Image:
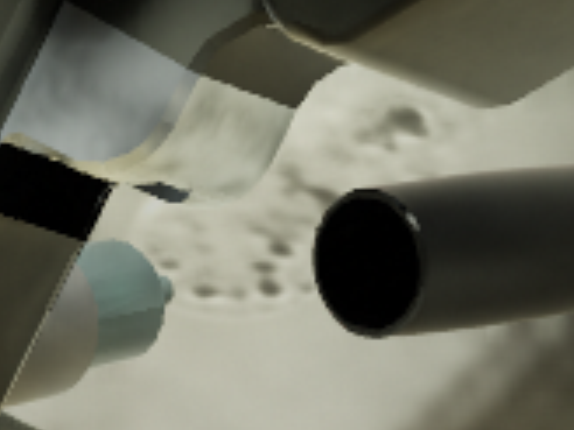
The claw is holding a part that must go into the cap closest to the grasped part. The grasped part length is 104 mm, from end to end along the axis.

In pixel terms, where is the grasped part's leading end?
[167, 289]
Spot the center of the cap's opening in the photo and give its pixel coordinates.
[367, 263]
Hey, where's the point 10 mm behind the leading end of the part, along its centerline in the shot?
[88, 306]
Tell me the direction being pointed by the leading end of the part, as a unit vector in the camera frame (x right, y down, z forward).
[0.53, -0.17, 0.83]
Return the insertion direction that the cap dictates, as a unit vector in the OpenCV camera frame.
[0.59, -0.12, 0.80]
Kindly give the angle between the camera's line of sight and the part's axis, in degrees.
38°
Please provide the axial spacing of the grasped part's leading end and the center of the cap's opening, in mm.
30 mm
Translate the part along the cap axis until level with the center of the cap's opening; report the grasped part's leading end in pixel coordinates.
[417, 256]
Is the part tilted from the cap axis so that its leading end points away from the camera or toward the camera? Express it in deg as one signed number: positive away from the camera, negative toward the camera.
4
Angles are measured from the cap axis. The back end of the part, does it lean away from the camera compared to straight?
No
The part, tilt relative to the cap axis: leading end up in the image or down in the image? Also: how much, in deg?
Up, 3°
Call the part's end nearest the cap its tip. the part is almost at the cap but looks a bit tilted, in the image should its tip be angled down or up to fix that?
its tip should be angled down.
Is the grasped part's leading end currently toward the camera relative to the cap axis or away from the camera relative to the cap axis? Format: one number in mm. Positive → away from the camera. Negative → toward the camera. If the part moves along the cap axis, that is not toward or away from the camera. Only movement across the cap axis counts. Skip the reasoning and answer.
-5
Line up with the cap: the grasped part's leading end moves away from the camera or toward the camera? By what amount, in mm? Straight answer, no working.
Away, 5 mm
